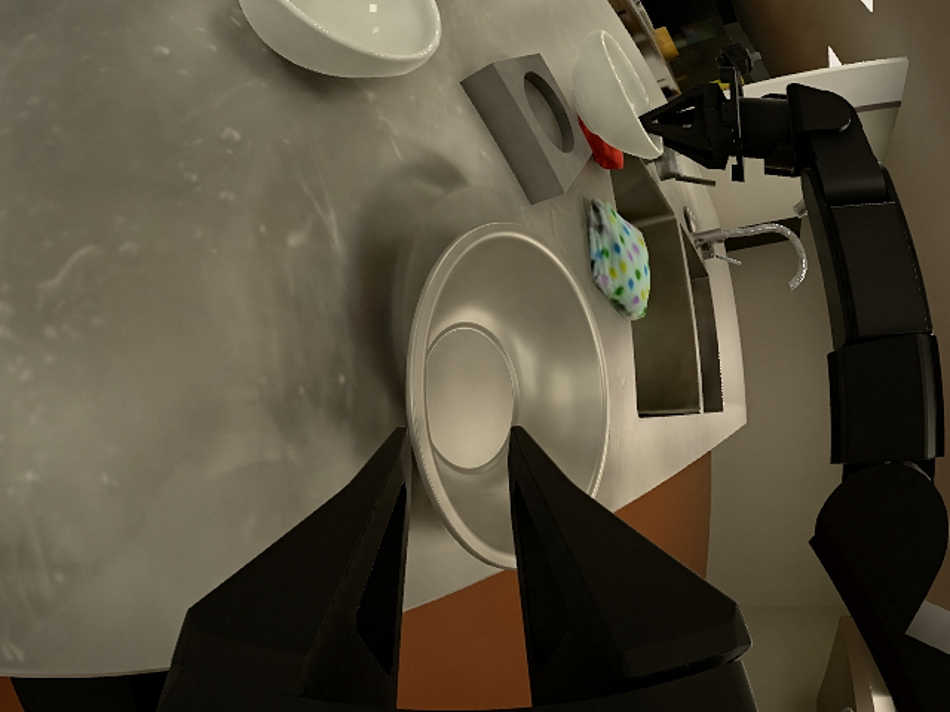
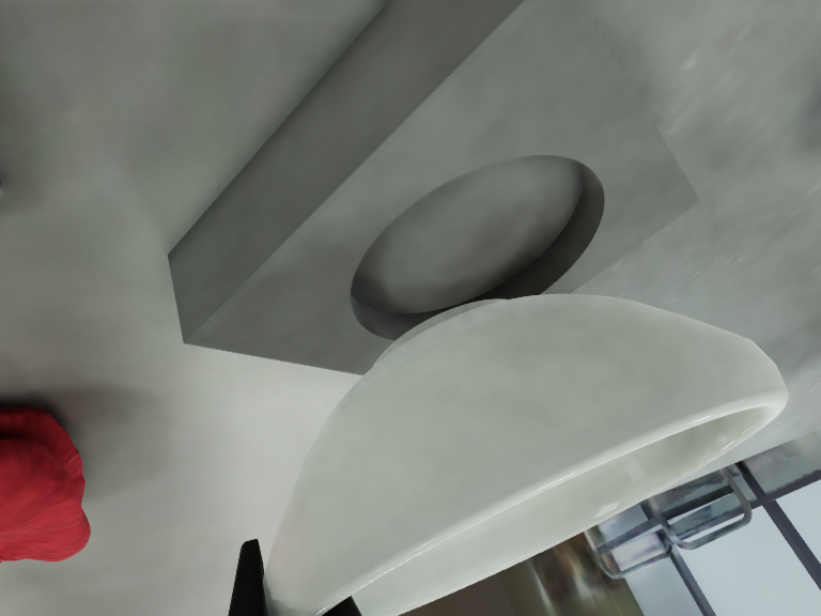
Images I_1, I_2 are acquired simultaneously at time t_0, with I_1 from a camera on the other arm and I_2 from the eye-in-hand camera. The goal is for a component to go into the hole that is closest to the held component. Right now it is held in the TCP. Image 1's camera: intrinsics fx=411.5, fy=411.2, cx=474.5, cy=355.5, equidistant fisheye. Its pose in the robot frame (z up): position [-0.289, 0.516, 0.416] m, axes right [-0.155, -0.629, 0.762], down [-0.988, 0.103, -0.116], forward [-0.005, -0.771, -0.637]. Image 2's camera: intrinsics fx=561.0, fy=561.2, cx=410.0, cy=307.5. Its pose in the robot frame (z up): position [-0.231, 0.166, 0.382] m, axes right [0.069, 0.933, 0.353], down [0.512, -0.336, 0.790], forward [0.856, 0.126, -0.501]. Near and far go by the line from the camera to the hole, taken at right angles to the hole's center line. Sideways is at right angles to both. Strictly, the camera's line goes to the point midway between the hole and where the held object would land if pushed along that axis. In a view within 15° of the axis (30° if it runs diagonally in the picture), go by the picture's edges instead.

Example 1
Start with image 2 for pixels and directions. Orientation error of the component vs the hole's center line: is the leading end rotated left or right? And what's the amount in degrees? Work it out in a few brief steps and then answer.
Leading end at (449, 353)
50 mm back along its center line: (537, 529)
If it were straight, that would be at (533, 531)
The difference has a component of 5.3 px right
At about 4.27 px/mm, that's 5.3 / 4.27 = 1.2 mm
Its back end leans asin(1.2 / 50) = 1° that way, so its leading end points left
Answer: Left, 1 degree
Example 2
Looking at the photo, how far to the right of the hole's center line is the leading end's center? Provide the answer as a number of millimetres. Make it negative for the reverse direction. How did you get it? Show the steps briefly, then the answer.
Leading end at (449, 353), hole at (480, 263)
Gap along the axis ≈ 24.6 mm
Pushed straight in, it lands at (418, 285)
Its miss has a component of 65.1 px left
Scale that way ≈ 3.32 px/mm
Offset = 65.1 / 3.32 = 19.6 mm
Answer: -19.6
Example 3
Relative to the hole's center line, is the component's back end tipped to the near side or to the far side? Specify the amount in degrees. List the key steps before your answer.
Leading end at (449, 353)
50 mm back along its center line: (537, 529)
If it were straight, that would be at (533, 531)
The difference has a component of 0.2 px to the far side
At about 0.55 px/mm, that's 0.2 / 0.55 = 0.4 mm
Its back end leans asin(0.4 / 50) = 0° that way
Answer: 0 degrees
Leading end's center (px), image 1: (585, 110)
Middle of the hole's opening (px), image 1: (550, 111)
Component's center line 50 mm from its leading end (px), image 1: (634, 90)
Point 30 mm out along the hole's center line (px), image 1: (580, 98)
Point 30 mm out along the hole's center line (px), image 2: (525, 344)
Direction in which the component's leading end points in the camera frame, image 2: [-0.38, -0.78, 0.50]
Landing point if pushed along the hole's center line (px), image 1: (561, 120)
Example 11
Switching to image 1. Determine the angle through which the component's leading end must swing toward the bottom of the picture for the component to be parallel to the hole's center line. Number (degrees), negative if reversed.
-1
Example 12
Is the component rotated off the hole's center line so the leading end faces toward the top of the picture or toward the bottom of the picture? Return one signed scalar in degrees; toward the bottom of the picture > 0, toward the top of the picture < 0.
1
